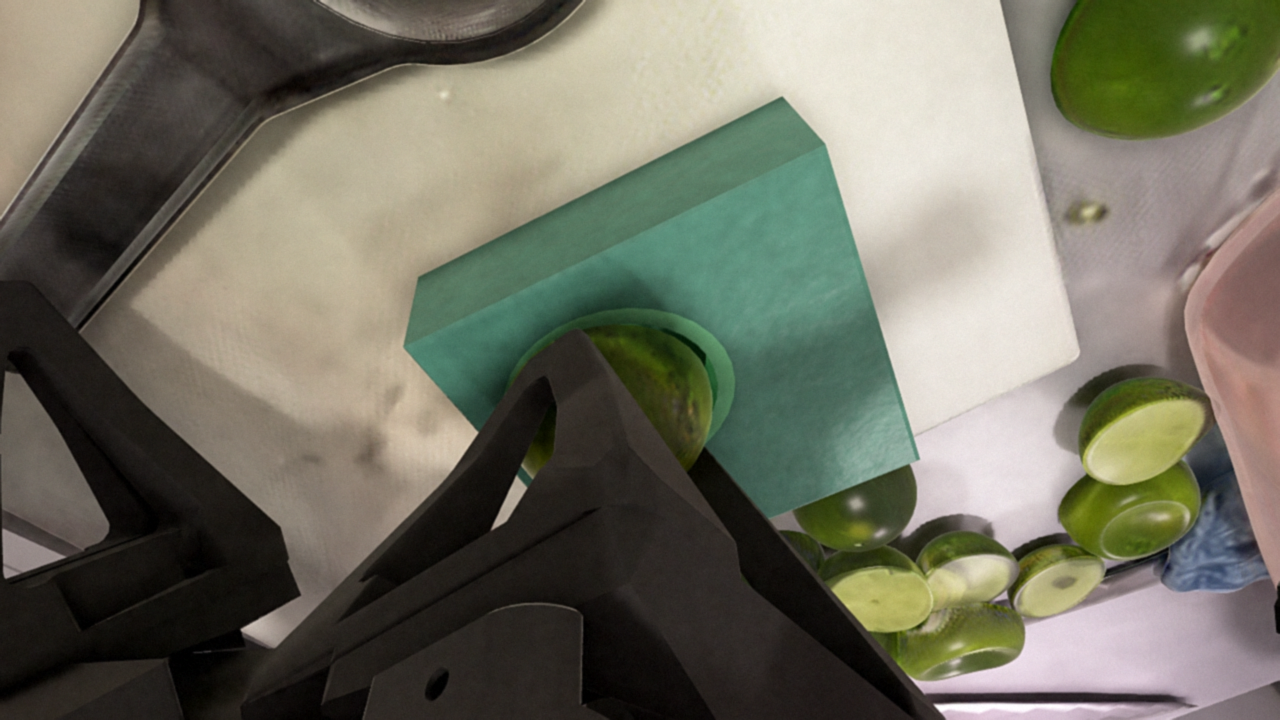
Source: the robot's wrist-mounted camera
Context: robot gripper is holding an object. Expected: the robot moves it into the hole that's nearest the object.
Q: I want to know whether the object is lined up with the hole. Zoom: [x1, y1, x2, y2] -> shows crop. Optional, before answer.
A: [420, 220, 790, 590]
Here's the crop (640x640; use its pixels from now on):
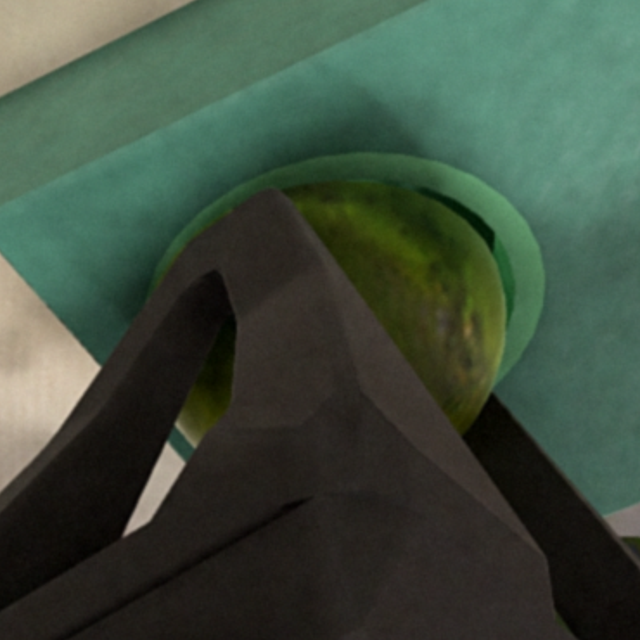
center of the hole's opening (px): [347, 315]
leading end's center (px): [327, 322]
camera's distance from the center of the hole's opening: 17.1 cm
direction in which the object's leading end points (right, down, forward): [-0.13, -0.59, 0.79]

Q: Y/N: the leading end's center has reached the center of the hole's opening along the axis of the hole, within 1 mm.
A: no
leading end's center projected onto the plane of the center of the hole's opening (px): [321, 286]

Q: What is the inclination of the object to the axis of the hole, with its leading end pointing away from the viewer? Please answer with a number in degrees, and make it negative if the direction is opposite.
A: 1

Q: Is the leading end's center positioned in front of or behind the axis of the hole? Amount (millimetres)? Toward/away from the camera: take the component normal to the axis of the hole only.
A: in front, 6.0 mm

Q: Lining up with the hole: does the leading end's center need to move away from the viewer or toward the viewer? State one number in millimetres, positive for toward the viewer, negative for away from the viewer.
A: -6.0
